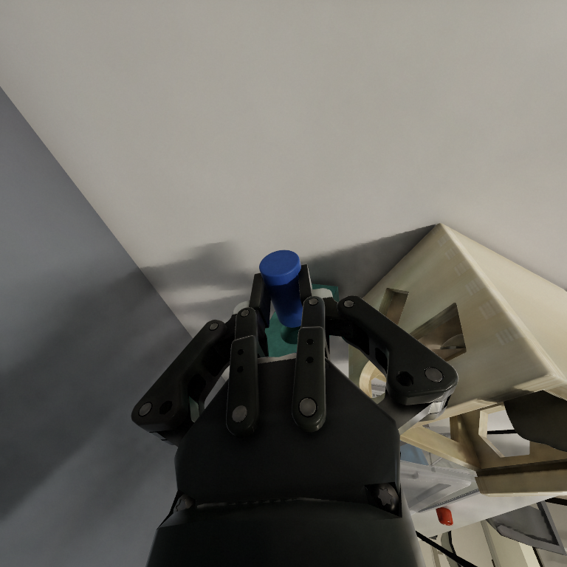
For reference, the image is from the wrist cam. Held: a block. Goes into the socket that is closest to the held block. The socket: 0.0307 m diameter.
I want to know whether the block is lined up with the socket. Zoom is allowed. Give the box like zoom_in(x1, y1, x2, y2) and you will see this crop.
zoom_in(200, 220, 350, 370)
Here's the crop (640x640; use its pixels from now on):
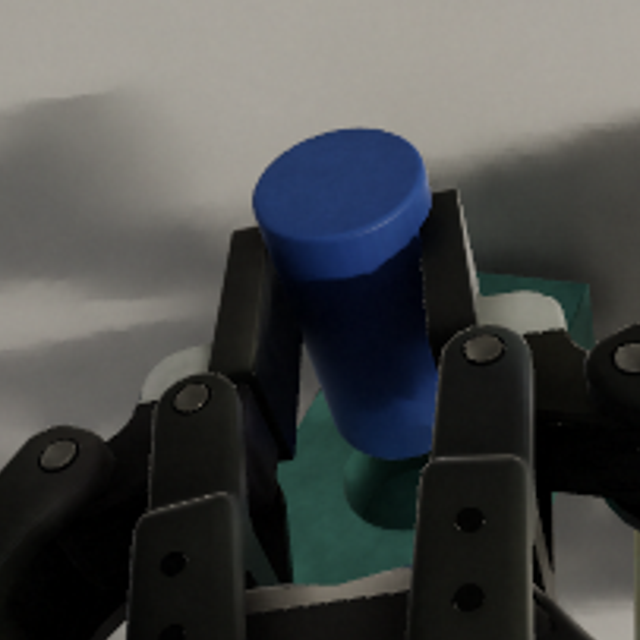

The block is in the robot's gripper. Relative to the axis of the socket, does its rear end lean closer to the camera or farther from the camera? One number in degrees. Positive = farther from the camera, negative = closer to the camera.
-5

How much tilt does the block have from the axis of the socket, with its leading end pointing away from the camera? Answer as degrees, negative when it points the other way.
+5

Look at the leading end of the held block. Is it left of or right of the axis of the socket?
Right
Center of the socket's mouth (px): (409, 472)
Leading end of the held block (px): (402, 401)
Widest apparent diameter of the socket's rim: 138 px
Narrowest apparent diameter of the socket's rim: 108 px
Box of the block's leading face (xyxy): [333, 347, 472, 461]
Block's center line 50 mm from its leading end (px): (349, 223)
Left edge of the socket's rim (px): (343, 492)
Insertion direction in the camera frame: [0.23, 0.76, 0.61]
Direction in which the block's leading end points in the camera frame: [0.21, 0.71, 0.67]
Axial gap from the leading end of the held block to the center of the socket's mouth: 21.8 mm
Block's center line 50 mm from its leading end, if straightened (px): (345, 209)
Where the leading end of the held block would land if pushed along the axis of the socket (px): (421, 468)
